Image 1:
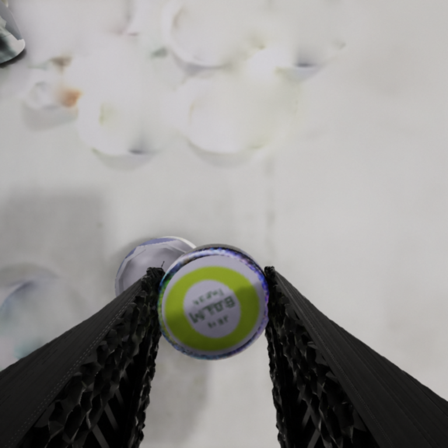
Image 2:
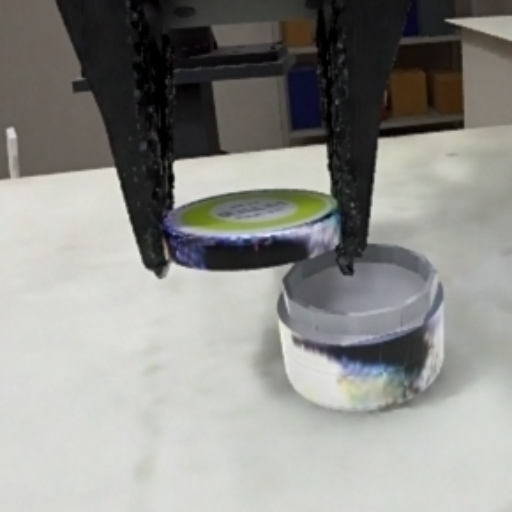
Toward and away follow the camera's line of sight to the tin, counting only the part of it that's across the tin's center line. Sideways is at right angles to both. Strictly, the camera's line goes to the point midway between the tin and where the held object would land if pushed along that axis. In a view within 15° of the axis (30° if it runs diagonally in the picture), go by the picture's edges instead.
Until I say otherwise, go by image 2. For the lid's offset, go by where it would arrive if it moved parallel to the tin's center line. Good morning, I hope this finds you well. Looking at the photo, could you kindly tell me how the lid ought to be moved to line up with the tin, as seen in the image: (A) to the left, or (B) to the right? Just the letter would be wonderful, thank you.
B

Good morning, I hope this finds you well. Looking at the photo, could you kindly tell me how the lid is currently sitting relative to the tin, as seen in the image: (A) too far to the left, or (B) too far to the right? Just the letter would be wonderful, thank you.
A

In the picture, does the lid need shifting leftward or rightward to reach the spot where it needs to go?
It needs shifting rightward.

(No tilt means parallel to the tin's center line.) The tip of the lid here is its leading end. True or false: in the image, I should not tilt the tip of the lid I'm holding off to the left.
True

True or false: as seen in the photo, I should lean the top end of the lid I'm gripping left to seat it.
True

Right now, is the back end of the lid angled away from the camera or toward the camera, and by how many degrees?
Away from the camera, 6.8 degrees

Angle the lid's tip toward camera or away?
away
